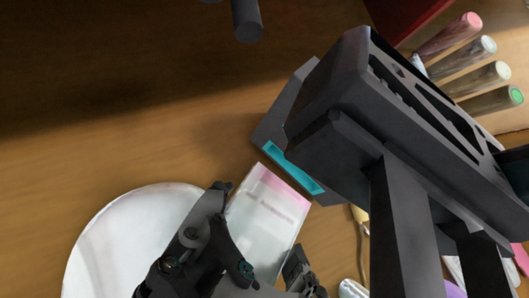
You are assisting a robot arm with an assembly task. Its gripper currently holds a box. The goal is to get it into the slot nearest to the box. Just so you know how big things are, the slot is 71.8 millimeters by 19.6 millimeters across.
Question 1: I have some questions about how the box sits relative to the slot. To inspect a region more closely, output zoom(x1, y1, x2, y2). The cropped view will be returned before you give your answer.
zoom(210, 110, 380, 280)
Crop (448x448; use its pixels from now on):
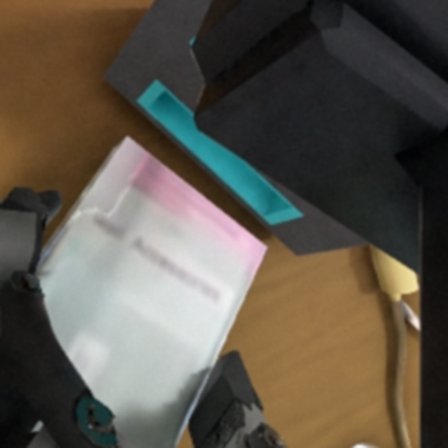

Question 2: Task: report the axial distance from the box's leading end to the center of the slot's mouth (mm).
23

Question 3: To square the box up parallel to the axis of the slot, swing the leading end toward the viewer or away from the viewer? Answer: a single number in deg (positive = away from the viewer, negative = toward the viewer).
5

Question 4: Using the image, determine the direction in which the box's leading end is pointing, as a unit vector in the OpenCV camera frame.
[0.53, -0.71, 0.46]

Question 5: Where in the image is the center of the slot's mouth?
[216, 155]

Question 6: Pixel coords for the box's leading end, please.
[188, 195]

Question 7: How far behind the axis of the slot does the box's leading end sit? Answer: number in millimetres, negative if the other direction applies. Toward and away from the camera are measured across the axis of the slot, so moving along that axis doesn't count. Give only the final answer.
2

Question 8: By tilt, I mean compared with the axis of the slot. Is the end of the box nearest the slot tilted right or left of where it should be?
left

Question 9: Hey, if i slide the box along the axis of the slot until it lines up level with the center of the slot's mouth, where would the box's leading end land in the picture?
[215, 157]
